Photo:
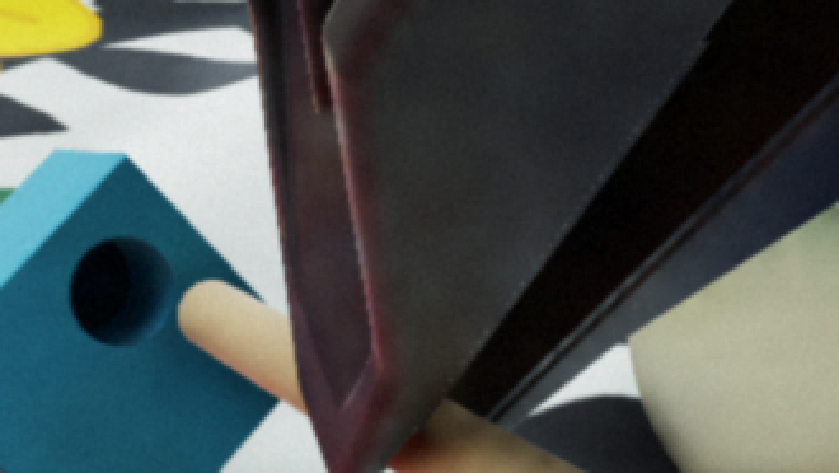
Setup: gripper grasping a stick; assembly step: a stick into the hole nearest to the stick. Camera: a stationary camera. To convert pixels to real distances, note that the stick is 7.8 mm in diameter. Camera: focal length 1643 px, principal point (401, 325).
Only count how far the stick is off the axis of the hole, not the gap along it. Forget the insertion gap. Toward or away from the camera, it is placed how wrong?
Too far away from the camera
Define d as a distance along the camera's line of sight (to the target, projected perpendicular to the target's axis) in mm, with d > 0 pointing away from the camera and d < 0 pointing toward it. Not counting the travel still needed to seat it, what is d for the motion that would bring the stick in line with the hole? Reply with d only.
-9.8
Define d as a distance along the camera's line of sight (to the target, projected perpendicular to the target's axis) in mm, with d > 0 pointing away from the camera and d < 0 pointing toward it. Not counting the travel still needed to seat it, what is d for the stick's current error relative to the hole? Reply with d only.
9.8
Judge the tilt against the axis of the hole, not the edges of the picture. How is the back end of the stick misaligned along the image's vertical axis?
Tilted down
